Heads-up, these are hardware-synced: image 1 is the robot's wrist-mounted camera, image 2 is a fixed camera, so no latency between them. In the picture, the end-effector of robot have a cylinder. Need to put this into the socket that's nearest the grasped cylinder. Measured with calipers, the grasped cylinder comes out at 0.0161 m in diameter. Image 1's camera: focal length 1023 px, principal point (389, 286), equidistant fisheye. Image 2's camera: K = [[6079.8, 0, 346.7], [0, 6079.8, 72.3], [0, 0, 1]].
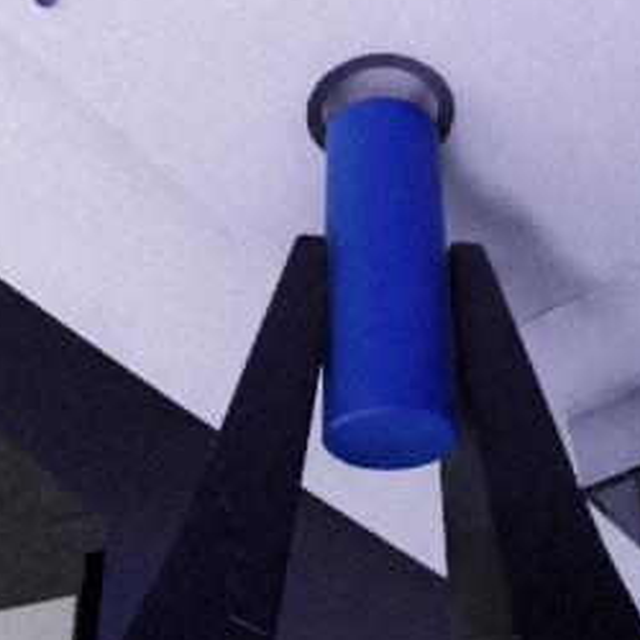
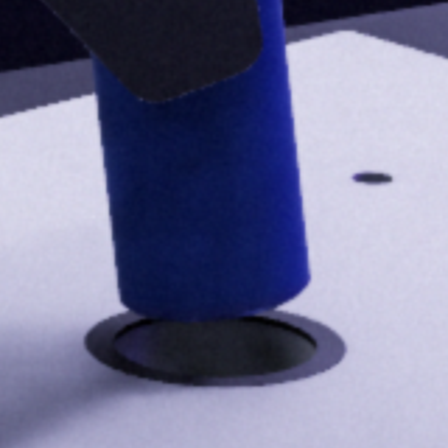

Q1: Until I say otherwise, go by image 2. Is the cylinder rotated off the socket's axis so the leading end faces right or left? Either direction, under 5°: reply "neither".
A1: Right
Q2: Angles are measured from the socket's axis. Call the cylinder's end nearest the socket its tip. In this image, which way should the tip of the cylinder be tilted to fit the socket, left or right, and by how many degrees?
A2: Left, 8 degrees
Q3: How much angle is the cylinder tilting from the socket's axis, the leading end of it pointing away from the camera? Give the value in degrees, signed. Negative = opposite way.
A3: -1
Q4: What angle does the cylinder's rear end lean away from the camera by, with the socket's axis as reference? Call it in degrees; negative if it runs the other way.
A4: +1
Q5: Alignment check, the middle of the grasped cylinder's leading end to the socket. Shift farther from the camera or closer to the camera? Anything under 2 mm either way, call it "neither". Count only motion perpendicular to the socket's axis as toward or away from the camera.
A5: neither
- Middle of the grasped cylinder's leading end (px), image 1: (382, 134)
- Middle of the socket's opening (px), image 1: (380, 115)
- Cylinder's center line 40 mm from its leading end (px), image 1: (388, 375)
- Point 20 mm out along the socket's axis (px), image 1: (389, 206)
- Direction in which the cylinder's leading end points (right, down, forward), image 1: [-0.02, -0.82, 0.58]
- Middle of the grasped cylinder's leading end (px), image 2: (215, 293)
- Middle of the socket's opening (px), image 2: (215, 343)
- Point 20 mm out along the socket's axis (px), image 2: (223, 115)
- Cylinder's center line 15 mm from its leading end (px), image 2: (196, 121)
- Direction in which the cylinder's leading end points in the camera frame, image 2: [0.10, 0.96, 0.27]
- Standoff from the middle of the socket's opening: 4.5 mm
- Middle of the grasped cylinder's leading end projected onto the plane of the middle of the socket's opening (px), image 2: (213, 343)
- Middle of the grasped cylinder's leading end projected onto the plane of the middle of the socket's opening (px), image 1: (380, 115)
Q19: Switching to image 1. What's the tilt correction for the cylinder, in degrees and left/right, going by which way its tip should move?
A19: 3° left
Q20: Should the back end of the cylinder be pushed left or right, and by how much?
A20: Right, 3°
